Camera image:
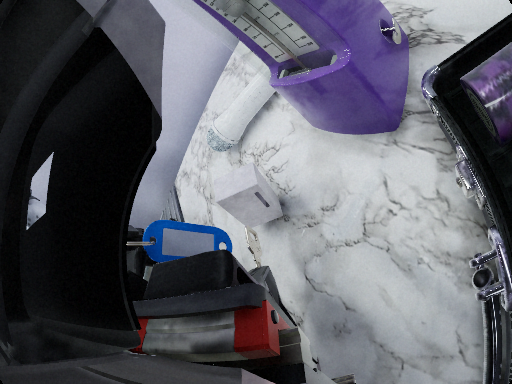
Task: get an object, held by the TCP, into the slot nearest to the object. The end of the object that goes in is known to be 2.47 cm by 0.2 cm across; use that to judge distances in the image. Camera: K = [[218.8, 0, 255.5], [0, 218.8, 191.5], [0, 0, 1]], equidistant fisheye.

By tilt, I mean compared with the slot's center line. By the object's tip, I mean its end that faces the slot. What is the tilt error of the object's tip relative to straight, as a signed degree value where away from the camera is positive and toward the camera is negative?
-4°

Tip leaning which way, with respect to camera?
Toward the camera.

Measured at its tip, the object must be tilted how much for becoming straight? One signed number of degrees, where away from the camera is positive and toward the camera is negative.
+4°

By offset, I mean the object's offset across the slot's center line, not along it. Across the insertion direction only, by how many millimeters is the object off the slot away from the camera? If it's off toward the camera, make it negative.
-2.3 mm

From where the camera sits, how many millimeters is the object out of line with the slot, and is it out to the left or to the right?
13.9 mm, to the left

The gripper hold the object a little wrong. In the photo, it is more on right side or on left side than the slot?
Left side
